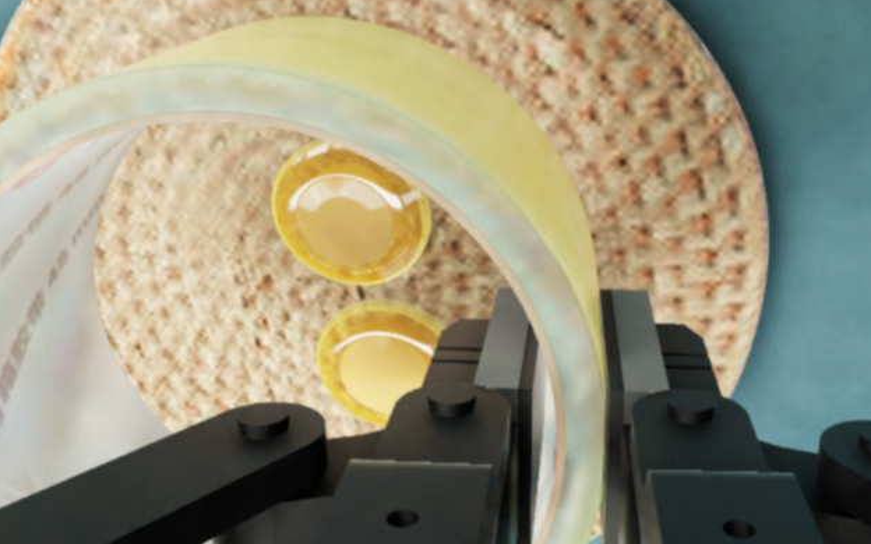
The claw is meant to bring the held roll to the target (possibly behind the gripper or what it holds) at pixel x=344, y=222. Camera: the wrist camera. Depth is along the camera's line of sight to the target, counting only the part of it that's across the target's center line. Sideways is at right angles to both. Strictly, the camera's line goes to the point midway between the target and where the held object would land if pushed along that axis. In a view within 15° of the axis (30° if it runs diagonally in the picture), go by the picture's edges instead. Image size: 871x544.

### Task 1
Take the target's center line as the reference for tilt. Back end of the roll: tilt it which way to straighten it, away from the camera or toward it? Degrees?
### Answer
Away from the camera, 14°

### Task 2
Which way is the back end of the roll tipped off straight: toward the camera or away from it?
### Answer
The back end is tipped toward the camera.

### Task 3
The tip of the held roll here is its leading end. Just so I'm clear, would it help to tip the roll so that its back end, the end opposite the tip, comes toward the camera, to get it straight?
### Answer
No

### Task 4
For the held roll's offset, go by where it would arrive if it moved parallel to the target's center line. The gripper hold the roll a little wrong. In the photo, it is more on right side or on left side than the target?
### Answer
Right side
